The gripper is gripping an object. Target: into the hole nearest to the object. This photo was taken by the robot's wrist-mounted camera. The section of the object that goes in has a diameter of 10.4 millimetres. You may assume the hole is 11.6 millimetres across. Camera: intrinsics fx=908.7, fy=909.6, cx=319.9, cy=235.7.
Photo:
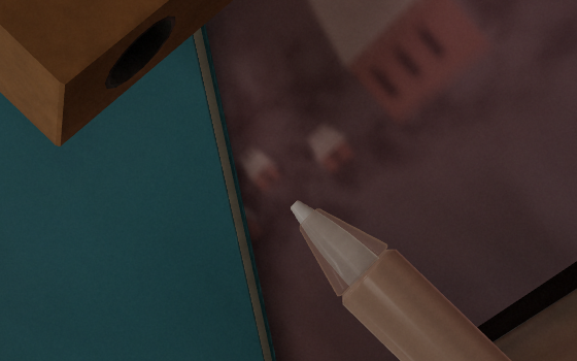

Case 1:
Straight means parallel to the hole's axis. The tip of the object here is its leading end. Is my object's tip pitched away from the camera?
Yes.
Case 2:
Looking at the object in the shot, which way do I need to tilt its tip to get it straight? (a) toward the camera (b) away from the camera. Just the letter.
a
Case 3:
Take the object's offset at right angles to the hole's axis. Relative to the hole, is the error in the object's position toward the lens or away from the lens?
Away from the lens
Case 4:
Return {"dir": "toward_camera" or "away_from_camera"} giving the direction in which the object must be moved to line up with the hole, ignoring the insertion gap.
{"dir": "toward_camera"}
